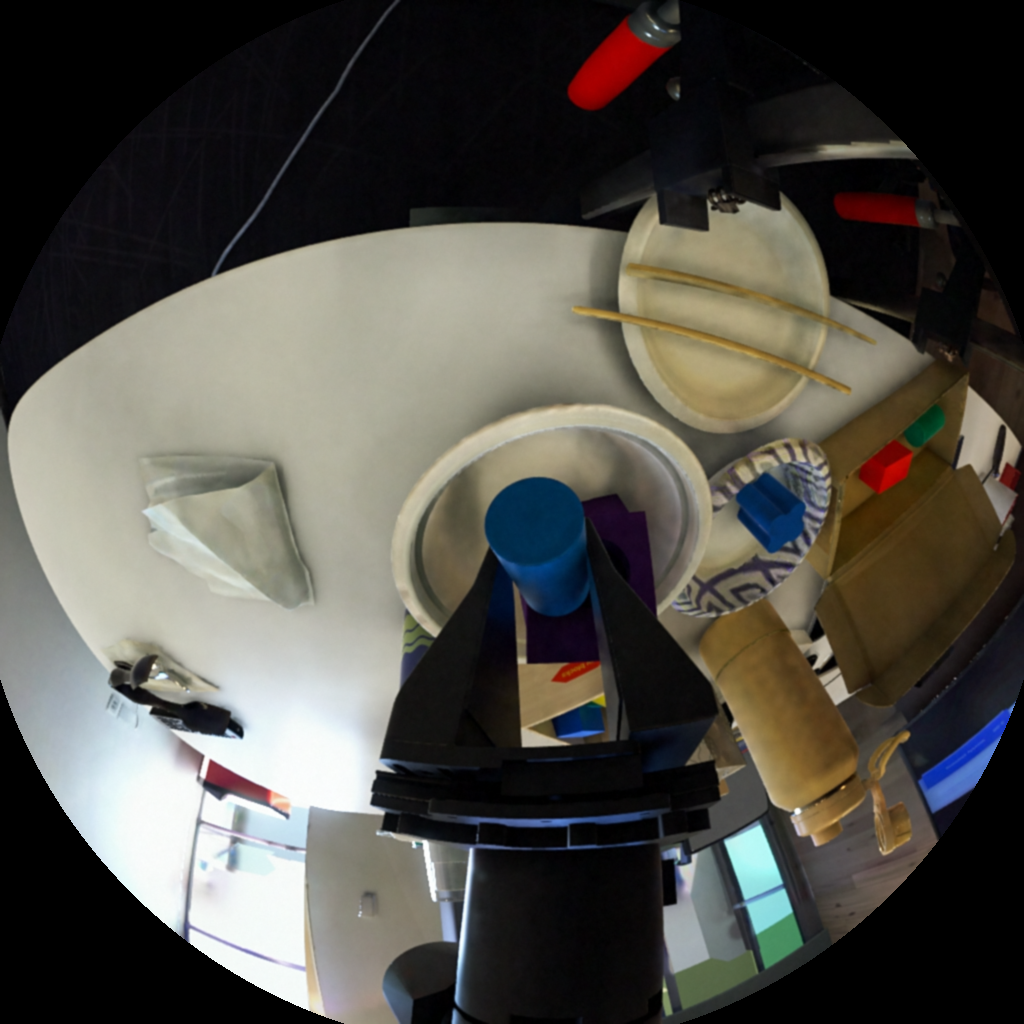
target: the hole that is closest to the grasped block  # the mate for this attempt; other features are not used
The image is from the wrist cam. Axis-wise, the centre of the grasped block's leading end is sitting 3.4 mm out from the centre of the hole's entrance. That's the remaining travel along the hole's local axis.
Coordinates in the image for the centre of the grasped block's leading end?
[555, 583]

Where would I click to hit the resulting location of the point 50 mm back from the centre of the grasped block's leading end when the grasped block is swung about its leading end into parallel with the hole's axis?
[543, 549]

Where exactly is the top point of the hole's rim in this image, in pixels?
[591, 537]

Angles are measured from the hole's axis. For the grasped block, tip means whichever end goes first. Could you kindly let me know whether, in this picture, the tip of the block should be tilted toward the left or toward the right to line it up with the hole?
The tip should be tilted toward the left.

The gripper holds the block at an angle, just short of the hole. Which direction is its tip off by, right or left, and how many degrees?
Right, 2 degrees

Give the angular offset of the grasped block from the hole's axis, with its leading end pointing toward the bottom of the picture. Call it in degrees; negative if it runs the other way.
7

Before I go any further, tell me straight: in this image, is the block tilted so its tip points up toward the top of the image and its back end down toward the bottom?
No

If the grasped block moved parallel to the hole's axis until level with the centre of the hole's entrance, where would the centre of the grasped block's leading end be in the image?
[556, 585]

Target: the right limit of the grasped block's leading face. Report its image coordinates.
[589, 581]

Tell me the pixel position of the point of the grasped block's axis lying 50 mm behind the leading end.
[537, 531]

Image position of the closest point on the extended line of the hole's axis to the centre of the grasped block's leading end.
[594, 570]

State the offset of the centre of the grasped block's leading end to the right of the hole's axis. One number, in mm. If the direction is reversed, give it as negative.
-17

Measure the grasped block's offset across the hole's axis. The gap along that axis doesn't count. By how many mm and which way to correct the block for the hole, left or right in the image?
17 mm right

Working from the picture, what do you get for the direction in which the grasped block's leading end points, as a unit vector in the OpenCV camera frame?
[0.21, 0.49, 0.84]

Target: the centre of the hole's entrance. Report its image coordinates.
[594, 572]

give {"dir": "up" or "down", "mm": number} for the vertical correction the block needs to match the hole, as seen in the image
{"dir": "up", "mm": 5}

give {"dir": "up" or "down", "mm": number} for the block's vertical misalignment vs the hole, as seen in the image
{"dir": "down", "mm": 5}
